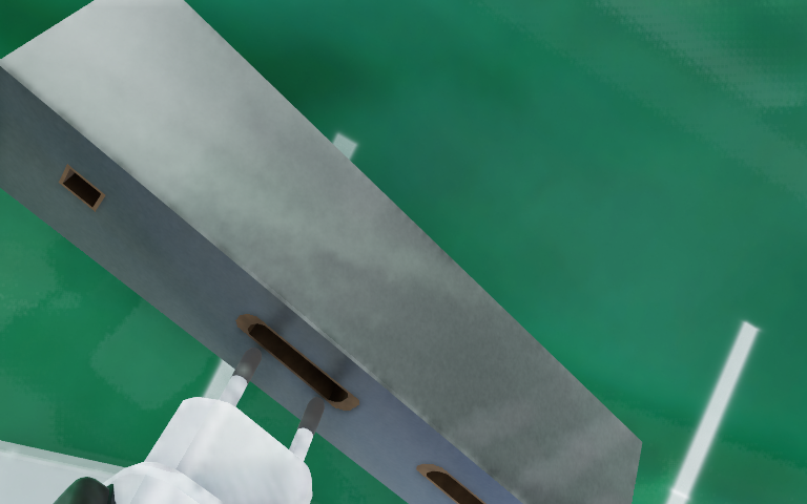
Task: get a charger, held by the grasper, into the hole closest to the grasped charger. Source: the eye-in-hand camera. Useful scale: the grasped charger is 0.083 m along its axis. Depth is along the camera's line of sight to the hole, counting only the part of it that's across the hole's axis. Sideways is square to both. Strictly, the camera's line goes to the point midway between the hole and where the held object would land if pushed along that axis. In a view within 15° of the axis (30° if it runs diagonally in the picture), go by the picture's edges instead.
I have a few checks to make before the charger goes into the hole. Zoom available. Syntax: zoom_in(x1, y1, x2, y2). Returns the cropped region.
zoom_in(110, 204, 410, 504)
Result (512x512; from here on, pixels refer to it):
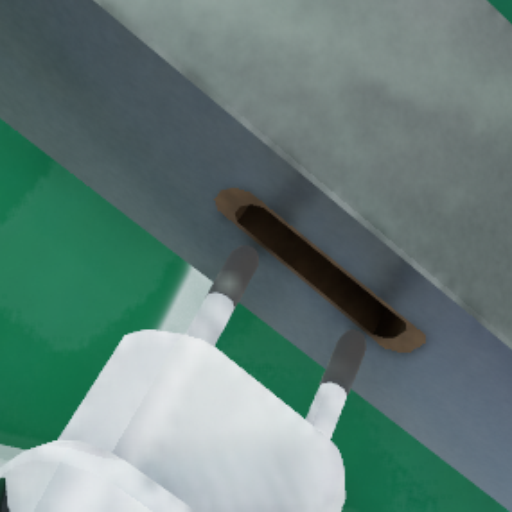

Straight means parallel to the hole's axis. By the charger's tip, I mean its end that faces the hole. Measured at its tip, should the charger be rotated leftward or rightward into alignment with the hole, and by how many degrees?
Rightward, 5°

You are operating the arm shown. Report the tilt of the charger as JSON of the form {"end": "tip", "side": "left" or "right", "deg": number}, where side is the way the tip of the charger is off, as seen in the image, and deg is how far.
{"end": "tip", "side": "left", "deg": 5}

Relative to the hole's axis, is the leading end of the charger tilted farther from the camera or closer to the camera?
farther

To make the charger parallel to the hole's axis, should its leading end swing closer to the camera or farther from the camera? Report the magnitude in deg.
closer, 16 degrees

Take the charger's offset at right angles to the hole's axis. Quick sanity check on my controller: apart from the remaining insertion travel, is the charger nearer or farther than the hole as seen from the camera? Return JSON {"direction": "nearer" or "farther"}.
{"direction": "farther"}

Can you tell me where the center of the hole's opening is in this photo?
x=322, y=273

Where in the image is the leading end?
x=303, y=293

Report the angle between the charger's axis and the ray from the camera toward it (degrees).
51 degrees

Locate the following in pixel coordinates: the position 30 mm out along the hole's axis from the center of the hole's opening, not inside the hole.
x=185, y=494

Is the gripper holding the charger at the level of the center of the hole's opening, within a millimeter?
yes

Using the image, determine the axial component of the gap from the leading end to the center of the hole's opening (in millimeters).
1 mm

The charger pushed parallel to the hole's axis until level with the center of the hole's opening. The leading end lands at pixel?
x=306, y=289
